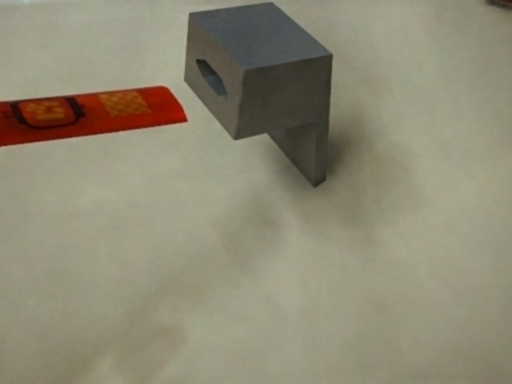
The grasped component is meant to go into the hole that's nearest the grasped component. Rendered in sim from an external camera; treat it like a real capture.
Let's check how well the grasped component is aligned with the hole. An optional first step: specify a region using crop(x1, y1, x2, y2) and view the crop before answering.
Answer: crop(0, 0, 300, 300)
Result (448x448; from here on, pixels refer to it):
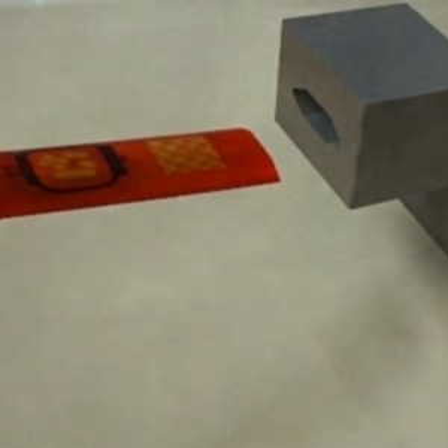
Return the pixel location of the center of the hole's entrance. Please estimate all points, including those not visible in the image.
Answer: [316, 116]
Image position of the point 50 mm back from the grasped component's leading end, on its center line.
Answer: [36, 178]
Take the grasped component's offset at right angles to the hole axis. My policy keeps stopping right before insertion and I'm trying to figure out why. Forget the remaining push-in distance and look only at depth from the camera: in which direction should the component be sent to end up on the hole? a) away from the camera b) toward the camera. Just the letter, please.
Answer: b
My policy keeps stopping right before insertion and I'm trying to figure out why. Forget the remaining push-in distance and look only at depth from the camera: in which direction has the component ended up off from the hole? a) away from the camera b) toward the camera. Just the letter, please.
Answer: a
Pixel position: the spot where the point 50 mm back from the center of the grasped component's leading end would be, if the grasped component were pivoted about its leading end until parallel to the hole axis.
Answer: [37, 197]
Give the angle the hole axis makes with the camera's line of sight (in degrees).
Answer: 64°
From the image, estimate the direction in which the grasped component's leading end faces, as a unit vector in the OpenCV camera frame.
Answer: [0.84, -0.17, 0.52]
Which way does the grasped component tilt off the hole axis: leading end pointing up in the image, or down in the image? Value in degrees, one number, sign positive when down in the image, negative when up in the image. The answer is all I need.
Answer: 4
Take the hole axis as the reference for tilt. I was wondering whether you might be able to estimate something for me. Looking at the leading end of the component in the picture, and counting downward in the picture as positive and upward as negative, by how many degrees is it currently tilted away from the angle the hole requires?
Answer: +4°
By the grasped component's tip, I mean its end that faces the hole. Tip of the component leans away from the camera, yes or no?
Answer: Yes
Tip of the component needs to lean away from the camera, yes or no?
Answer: No
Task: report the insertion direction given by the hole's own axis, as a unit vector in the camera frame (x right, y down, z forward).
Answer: [0.86, -0.24, 0.46]
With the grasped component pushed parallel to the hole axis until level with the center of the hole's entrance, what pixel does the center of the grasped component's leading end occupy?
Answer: [313, 142]
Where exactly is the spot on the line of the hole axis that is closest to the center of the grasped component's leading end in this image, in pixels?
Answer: [262, 126]
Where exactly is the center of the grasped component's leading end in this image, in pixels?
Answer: [261, 152]
